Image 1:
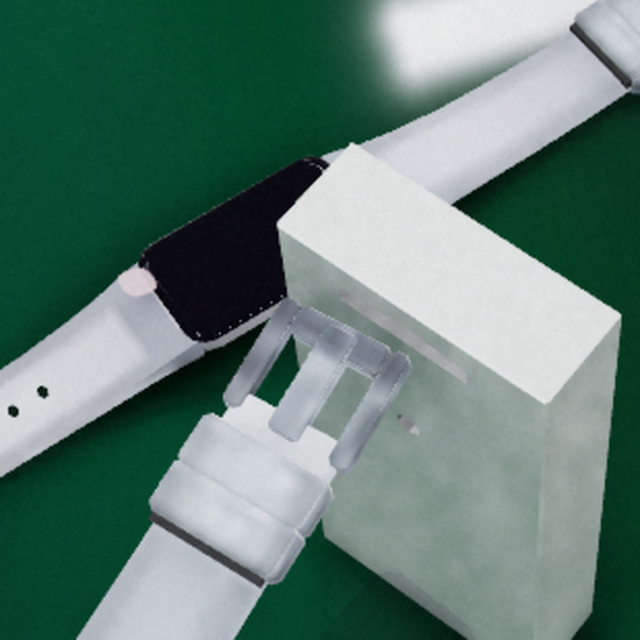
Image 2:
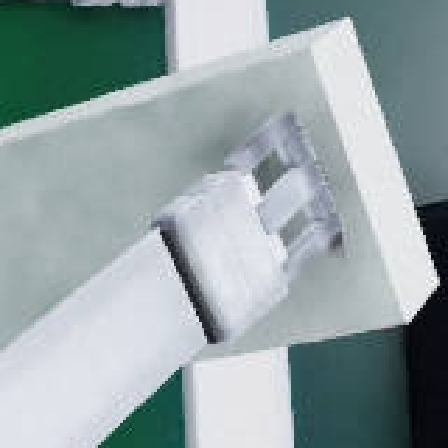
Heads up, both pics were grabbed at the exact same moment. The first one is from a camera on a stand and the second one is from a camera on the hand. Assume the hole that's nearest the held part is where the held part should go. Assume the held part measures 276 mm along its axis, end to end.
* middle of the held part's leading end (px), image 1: (352, 325)
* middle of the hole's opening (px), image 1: (402, 333)
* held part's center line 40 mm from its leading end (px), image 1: (187, 573)
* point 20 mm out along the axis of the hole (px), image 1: (310, 438)
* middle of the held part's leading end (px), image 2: (317, 167)
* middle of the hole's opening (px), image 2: (316, 191)
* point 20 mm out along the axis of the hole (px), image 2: (267, 239)
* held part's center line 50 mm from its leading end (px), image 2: (125, 332)
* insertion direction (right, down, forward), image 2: [0.49, -0.44, 0.76]
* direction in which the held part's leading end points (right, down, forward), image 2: [0.61, -0.52, 0.60]
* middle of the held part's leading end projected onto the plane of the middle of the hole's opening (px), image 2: (327, 157)
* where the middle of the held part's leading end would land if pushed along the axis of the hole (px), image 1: (373, 301)
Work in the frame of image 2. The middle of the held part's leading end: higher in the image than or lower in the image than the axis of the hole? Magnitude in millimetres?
higher, 5.9 mm
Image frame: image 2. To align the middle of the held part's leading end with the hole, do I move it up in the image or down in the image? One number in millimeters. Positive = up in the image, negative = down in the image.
-5.9
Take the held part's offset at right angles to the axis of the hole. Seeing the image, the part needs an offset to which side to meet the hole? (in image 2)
The left
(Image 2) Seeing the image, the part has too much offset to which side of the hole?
The right
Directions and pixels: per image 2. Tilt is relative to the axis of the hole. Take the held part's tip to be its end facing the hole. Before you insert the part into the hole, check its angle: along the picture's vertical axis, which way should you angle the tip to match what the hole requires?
Down
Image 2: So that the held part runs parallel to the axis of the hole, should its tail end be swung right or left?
right
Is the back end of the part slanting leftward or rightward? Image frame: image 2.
It slants leftward.
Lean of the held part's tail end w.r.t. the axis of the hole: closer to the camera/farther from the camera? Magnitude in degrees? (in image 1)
farther, 10°
